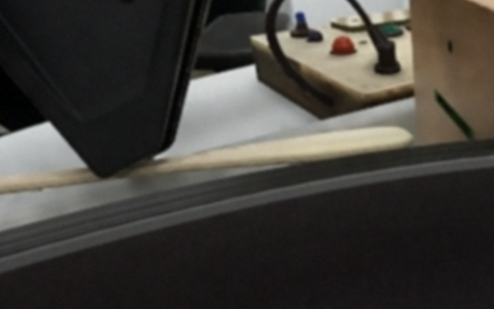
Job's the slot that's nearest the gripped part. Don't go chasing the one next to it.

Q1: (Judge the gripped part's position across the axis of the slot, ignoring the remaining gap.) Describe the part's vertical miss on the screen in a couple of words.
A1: Too far down

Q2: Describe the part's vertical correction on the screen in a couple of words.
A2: Move it up

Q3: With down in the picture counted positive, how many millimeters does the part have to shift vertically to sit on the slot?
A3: -4.0 mm

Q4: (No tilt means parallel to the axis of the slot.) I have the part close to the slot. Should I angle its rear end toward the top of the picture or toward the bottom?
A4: Bottom
